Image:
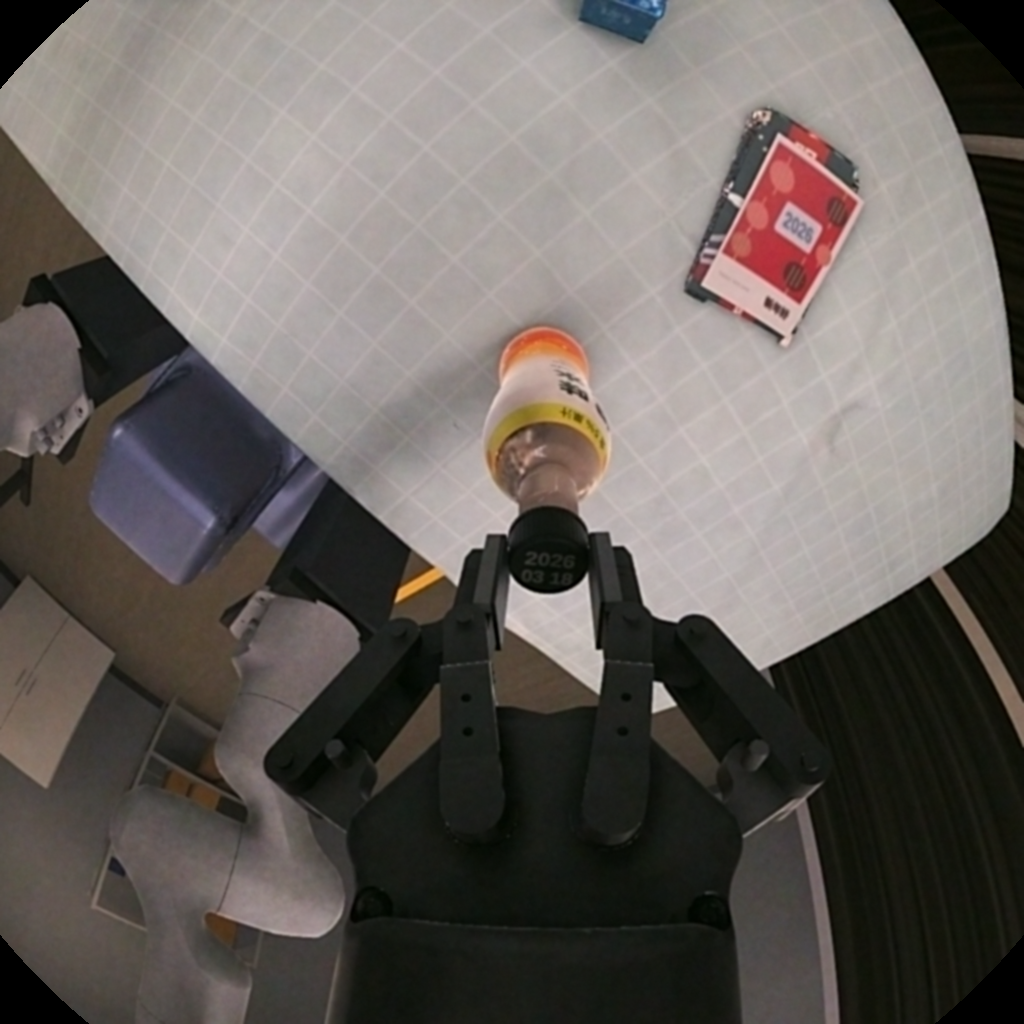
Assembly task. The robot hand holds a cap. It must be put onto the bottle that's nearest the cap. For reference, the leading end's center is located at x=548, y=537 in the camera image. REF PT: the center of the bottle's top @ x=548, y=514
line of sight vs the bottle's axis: 38 deg
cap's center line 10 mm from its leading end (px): x=548, y=555
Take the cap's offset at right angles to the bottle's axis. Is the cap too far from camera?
No
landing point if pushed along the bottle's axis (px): x=548, y=508
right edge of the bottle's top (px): x=579, y=514
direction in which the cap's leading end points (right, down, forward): [0.06, -0.60, 0.80]
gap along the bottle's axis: 18.5 mm
